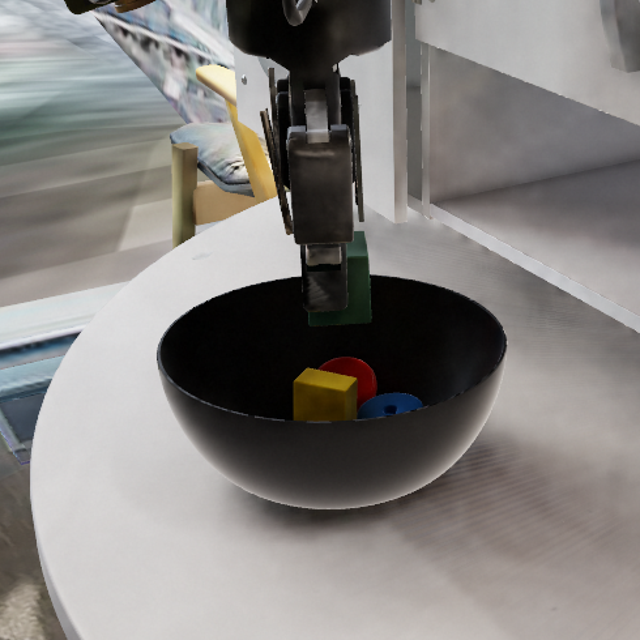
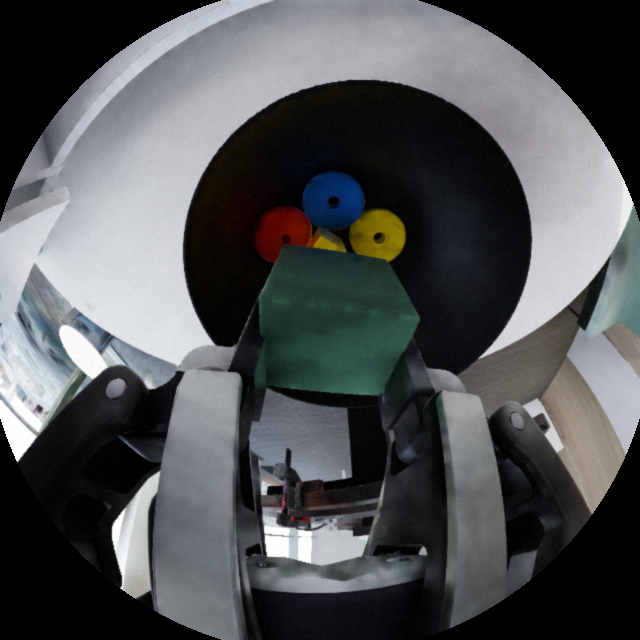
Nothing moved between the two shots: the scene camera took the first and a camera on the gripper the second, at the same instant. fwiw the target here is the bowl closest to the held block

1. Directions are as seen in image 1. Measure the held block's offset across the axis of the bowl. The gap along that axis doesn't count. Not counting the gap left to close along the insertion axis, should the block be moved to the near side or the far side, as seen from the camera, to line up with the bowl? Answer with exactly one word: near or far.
near
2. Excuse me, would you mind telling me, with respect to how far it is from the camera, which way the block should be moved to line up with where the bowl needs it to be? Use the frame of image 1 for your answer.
Nearer the camera
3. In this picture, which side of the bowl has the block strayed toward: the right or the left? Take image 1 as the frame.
It has strayed toward the right.
